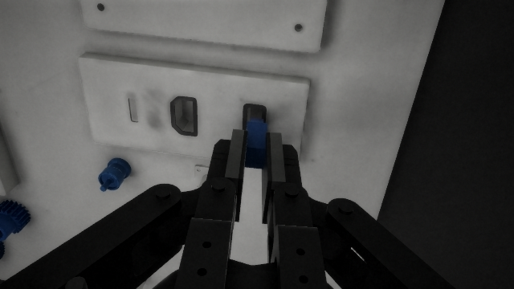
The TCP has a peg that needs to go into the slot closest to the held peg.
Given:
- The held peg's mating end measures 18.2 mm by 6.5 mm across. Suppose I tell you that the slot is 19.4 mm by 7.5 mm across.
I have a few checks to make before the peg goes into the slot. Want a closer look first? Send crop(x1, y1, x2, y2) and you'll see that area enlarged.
crop(230, 60, 340, 170)
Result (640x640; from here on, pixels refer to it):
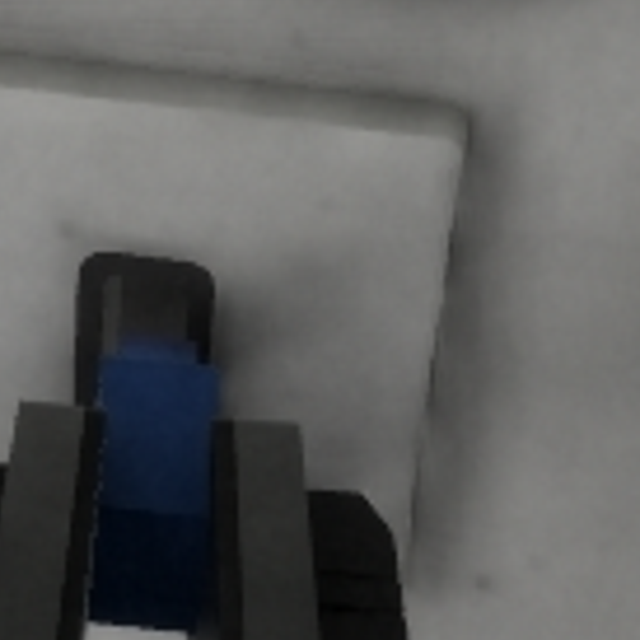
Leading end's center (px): (148, 436)
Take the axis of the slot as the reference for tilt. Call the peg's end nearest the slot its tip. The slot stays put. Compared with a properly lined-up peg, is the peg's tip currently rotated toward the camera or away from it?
The tip is rotated 11° away from the camera.
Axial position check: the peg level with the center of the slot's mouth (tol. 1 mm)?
No
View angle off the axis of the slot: 31°
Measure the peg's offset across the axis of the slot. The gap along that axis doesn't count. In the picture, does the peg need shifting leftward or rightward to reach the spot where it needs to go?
It needs shifting leftward.
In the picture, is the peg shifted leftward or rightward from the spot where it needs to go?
It's shifted rightward.
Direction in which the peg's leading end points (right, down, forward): [0.00, -0.40, 0.92]
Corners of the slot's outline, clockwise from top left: (103, 274), (189, 285), (175, 477), (93, 466)
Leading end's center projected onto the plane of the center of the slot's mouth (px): (159, 398)
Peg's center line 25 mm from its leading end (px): (145, 561)
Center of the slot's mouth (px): (140, 378)
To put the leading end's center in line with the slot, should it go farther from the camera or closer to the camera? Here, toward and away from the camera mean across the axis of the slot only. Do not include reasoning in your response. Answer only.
Closer
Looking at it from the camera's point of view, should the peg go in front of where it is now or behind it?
front
